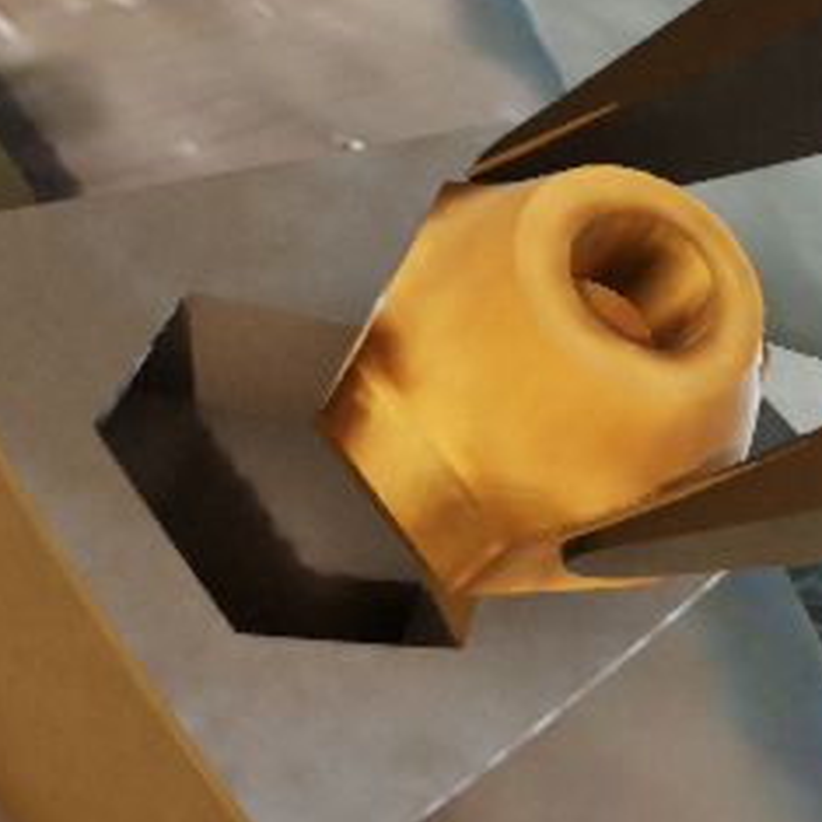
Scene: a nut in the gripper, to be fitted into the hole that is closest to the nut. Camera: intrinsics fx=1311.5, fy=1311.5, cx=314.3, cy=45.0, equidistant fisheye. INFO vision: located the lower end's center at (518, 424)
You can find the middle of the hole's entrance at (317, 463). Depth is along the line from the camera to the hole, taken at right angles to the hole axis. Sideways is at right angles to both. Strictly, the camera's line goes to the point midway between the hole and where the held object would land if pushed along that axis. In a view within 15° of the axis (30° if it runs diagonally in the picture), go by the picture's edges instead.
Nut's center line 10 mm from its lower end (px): (581, 351)
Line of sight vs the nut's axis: 35°
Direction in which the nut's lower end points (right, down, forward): [-0.26, 0.66, 0.71]
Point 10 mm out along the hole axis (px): (397, 365)
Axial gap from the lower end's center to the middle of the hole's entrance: 4.2 mm
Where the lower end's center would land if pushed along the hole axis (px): (484, 461)
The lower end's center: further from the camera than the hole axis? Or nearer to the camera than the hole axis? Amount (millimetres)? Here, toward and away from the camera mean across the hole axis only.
10.9 mm further
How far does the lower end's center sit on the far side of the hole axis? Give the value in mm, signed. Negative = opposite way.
+10.9
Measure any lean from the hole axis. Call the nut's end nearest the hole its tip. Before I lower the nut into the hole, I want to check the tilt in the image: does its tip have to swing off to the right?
No
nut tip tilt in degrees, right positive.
2
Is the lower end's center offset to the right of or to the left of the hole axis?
Right
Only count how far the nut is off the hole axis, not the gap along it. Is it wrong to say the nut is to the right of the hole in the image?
No
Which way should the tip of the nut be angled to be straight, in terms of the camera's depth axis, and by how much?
Toward the camera, 18°
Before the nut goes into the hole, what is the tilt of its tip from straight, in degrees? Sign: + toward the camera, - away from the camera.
-18°
